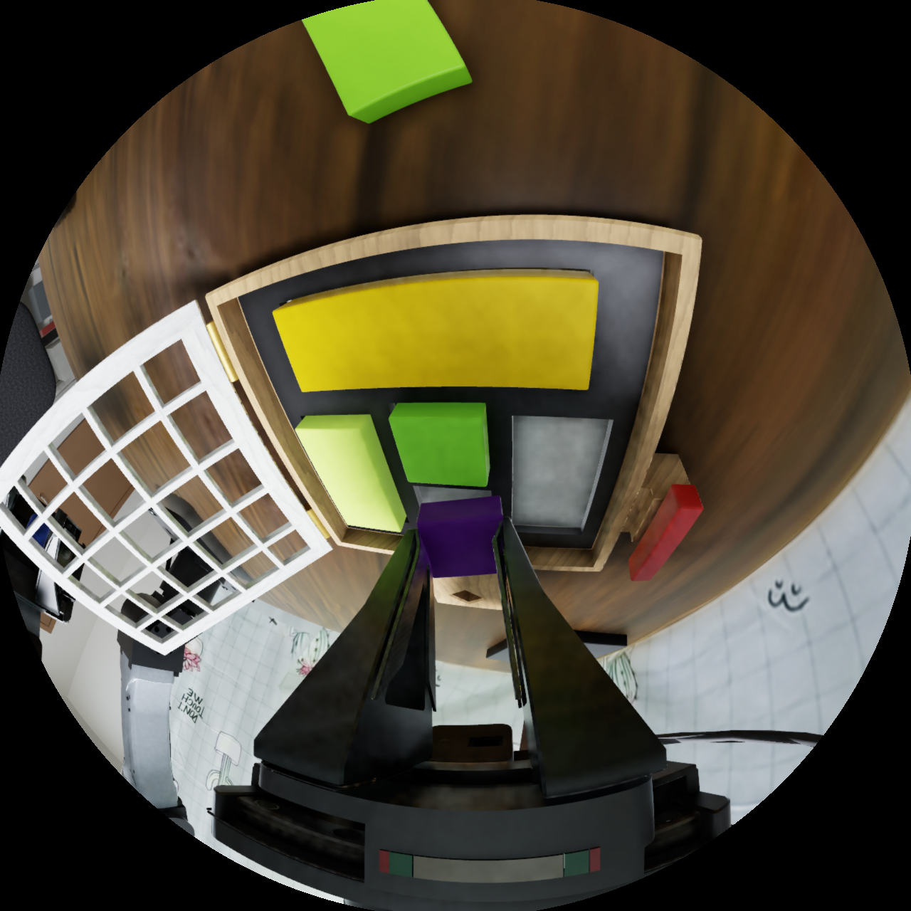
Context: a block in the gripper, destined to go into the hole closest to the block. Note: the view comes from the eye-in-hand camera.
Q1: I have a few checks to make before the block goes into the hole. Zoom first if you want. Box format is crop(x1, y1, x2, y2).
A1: crop(330, 410, 560, 640)
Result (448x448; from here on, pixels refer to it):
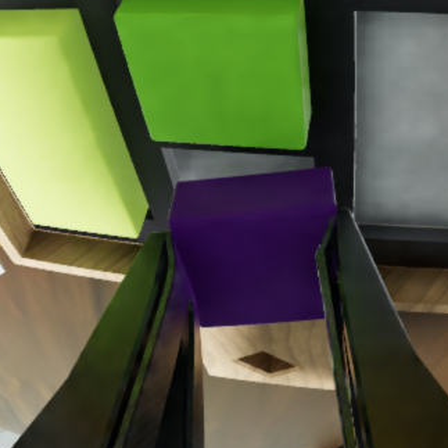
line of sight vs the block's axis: 41 degrees
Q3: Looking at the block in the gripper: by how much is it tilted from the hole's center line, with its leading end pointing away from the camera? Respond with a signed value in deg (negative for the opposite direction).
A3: 16
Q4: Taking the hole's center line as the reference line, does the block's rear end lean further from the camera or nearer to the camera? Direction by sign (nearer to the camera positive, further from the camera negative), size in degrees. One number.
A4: 16
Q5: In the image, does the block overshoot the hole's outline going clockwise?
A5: No.
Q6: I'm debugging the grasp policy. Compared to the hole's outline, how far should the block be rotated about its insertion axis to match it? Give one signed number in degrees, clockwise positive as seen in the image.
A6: 4°
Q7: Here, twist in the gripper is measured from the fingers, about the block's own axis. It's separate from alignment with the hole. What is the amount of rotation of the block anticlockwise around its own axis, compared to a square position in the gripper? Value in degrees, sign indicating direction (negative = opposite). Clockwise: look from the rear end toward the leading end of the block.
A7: -1
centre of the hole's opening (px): (244, 200)
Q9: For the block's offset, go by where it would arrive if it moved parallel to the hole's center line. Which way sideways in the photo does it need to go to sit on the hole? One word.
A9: left
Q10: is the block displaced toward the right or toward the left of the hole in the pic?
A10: toward the right
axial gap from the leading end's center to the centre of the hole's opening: 1.14 cm
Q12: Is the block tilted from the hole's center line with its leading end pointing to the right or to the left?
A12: left
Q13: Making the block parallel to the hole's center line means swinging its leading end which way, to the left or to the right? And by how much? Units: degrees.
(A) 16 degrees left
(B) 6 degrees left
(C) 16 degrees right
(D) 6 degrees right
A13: D
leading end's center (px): (262, 231)
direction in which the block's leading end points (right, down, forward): [0.05, -0.47, 0.88]
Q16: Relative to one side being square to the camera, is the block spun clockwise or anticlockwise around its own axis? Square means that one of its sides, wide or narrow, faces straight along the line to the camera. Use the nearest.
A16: anticlockwise
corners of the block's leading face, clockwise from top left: (175, 179), (331, 164), (341, 276), (204, 287)
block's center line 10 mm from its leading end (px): (261, 269)
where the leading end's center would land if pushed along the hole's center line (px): (272, 184)
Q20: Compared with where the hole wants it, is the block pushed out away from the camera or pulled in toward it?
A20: Pulled in
